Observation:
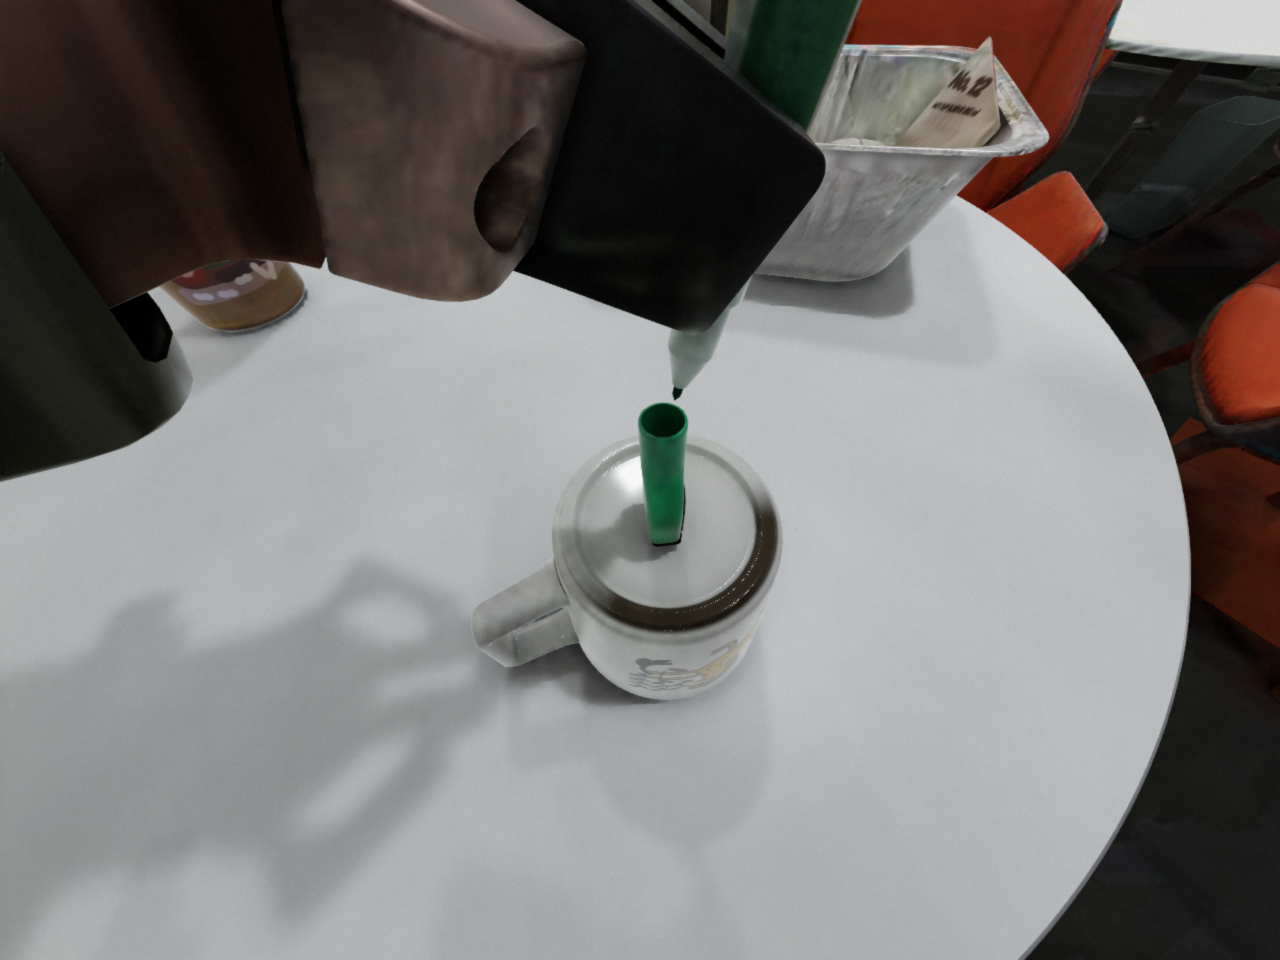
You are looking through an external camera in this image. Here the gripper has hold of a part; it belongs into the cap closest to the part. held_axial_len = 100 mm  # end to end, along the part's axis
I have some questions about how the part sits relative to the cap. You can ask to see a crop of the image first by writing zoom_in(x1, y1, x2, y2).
zoom_in(600, 340, 730, 470)
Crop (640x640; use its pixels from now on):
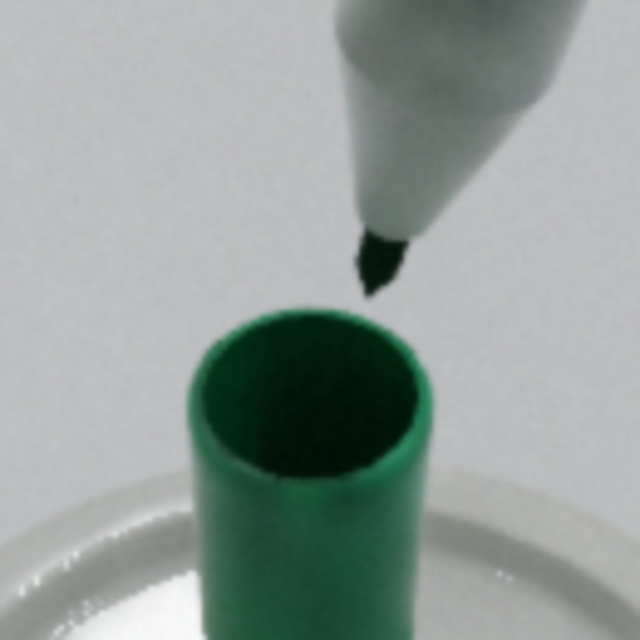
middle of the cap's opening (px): x=310, y=394
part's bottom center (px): x=367, y=300
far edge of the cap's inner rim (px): x=313, y=314
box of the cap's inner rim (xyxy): [202, 314, 418, 479]
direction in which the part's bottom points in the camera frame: [-0.13, 0.49, 0.86]
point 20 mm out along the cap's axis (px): x=316, y=8
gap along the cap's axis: 5 mm
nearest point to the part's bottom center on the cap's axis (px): x=311, y=306
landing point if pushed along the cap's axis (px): x=362, y=388
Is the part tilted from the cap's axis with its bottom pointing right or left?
left
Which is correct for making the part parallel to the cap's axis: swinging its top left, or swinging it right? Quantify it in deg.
left, 10°
